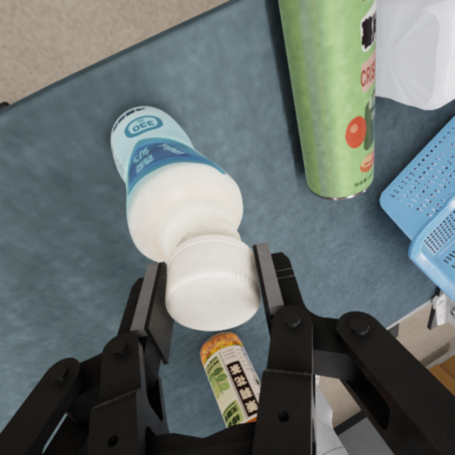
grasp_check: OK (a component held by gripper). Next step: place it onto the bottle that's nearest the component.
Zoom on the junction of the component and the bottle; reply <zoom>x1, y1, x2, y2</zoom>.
<zoom>120, 180, 270, 330</zoom>
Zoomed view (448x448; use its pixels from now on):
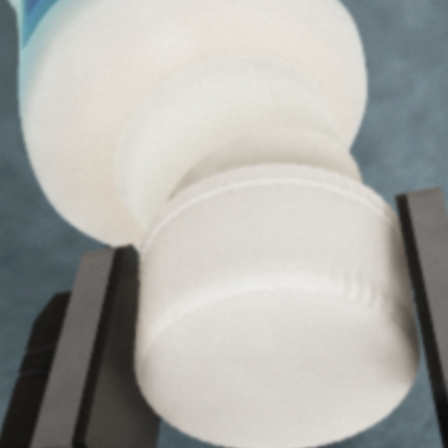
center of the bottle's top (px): (263, 219)
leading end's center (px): (274, 260)
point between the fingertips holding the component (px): (276, 288)
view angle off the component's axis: 48 degrees
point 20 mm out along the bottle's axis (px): (310, 303)
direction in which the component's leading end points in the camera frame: [-0.07, -0.66, 0.75]
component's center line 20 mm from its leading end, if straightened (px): (325, 354)
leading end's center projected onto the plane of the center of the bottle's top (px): (253, 220)

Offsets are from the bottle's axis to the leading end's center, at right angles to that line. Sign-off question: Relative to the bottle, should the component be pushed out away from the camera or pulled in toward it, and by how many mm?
Out away from the camera, 0.8 mm

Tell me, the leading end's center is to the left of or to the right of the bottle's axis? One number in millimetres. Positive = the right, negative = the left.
-1.6

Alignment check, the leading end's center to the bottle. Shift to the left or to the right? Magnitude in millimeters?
right, 1.6 mm
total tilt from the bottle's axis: 19 degrees
